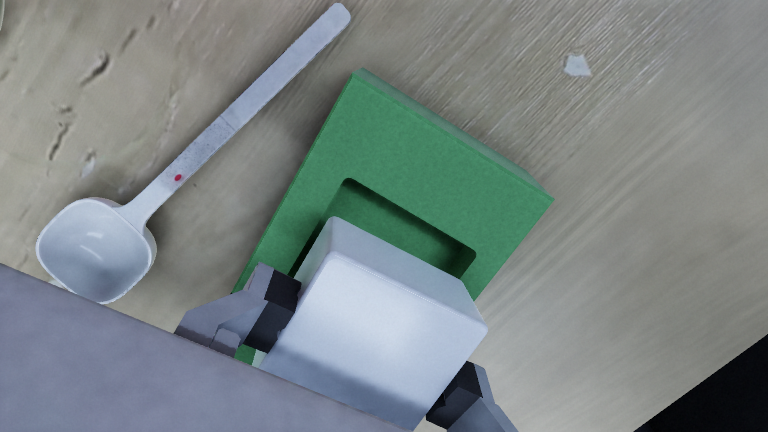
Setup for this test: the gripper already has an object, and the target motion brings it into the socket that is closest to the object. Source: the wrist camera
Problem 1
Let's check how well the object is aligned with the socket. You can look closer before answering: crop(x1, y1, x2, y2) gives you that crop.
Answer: crop(250, 62, 620, 432)
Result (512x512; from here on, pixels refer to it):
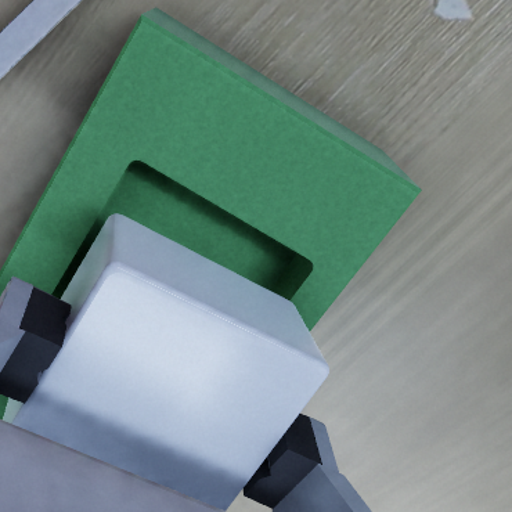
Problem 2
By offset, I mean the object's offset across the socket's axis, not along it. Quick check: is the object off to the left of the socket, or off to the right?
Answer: It's off to the left.
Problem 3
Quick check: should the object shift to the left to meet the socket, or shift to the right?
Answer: It should shift to the right.
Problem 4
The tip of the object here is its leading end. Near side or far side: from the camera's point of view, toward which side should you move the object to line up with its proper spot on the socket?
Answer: Near side
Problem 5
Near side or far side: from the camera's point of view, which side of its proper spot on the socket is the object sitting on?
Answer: Far side
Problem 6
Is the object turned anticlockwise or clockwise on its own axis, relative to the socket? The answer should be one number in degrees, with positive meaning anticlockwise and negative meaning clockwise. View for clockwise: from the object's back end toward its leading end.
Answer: 0
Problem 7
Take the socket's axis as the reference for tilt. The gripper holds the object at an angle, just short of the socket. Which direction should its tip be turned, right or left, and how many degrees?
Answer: Right, 8 degrees
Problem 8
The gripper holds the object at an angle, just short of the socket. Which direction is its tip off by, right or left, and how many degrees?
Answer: Left, 8 degrees
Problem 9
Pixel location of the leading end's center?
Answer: (154, 343)
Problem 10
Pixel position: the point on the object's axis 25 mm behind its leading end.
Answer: (160, 403)
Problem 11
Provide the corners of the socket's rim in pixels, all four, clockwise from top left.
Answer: (133, 156), (317, 264), (205, 411), (35, 321)
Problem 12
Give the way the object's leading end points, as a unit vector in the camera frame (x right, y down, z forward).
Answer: [-0.10, -0.35, 0.93]
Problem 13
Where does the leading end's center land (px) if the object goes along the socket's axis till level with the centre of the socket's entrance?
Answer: (158, 319)
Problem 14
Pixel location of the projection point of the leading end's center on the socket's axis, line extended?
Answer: (169, 316)
